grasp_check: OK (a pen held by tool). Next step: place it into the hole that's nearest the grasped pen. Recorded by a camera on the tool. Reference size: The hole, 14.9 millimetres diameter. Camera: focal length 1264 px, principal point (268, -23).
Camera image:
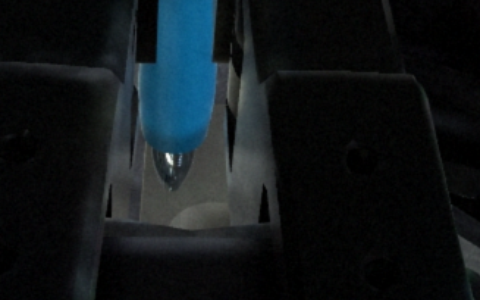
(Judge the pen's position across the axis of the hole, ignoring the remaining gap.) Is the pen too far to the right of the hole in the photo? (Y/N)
N
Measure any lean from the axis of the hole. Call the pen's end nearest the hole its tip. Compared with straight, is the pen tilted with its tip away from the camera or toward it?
It's tilted with its tip away from the camera.
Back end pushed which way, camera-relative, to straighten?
Away from the camera.
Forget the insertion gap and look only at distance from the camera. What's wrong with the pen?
Too far from the camera.
